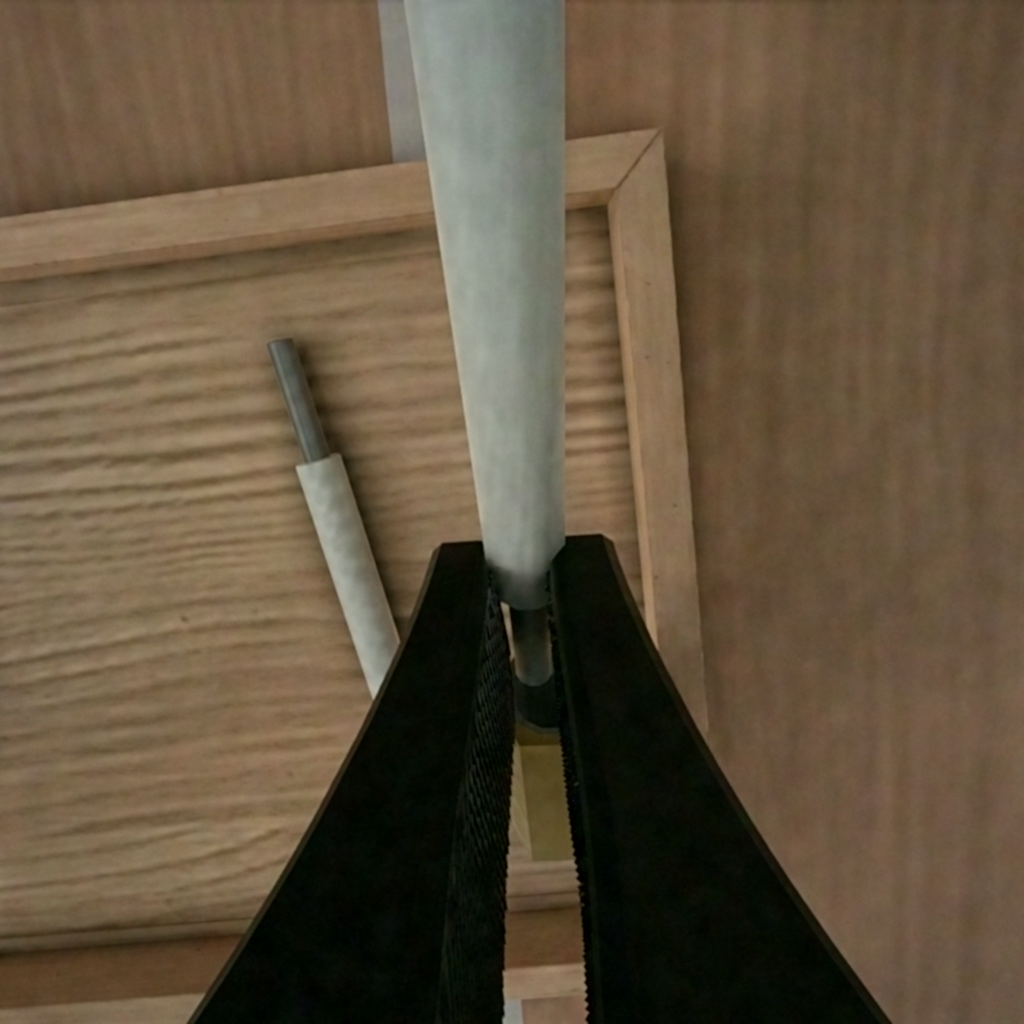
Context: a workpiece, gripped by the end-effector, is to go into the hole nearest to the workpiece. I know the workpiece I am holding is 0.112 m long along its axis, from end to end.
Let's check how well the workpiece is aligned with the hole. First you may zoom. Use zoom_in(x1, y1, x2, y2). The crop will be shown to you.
zoom_in(370, 480, 680, 790)
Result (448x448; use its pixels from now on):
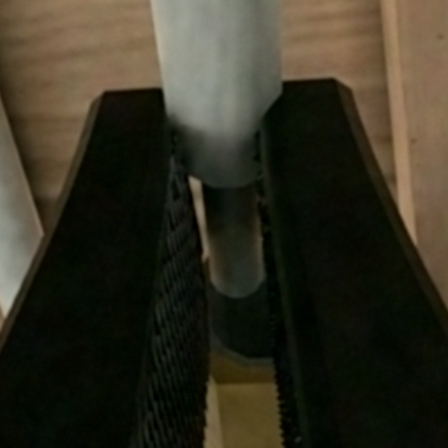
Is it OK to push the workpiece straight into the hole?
No. Tilt the workpiece's rear end 6° to the far side, pivoting on its leading end. Move the workpiece 2 mm right. Then guide it straight in.
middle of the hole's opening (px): (261, 309)
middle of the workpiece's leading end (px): (237, 275)
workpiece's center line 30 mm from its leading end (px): (222, 79)
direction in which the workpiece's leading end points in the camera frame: [0.06, 0.61, 0.79]
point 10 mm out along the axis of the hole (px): (258, 250)
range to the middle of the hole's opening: 10.6 cm
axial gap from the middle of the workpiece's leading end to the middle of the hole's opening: 6 mm
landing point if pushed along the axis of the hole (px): (239, 309)
